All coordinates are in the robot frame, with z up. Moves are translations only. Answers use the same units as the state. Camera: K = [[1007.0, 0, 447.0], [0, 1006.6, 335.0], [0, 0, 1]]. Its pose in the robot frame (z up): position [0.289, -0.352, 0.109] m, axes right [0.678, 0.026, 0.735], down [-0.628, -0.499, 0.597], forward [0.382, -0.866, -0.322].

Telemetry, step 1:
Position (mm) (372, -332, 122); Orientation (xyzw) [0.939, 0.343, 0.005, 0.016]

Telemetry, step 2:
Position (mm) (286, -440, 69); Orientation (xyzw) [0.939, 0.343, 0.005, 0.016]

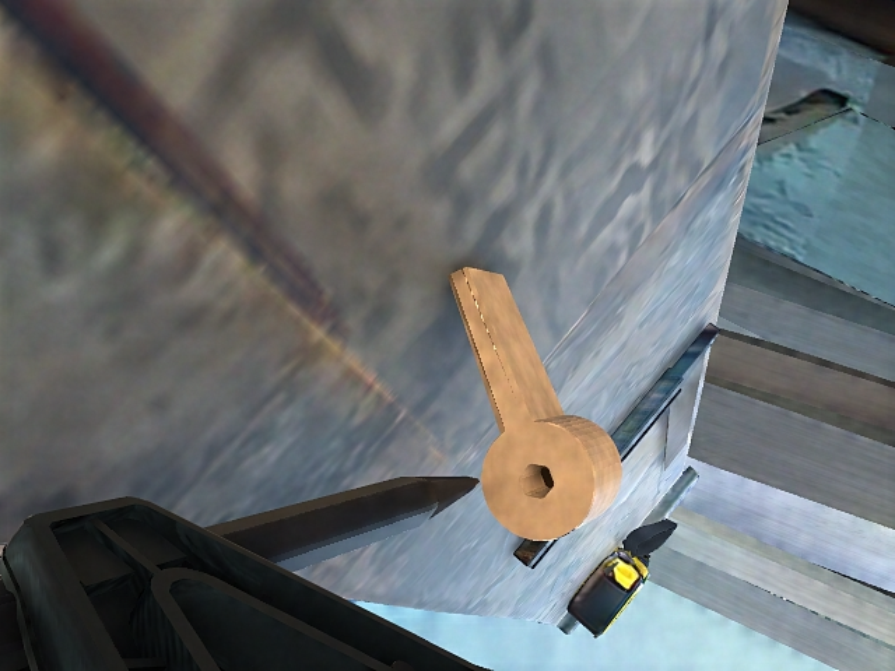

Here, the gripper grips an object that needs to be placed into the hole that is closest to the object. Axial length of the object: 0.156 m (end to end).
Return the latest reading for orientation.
[0.939, 0.343, 0.005, 0.016]
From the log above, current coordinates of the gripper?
(286, -440, 69)
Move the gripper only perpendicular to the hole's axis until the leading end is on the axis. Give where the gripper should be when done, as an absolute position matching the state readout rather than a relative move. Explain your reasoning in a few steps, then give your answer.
Now at (286, -440, 69)
Move by (2, 2, 6)
x: 286 + 2 = 288
y: -440 + 2 = -438
z: 69 + 6 = 75
=> (288, -438, 75)
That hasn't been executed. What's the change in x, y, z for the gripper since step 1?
(-86, -108, -53)
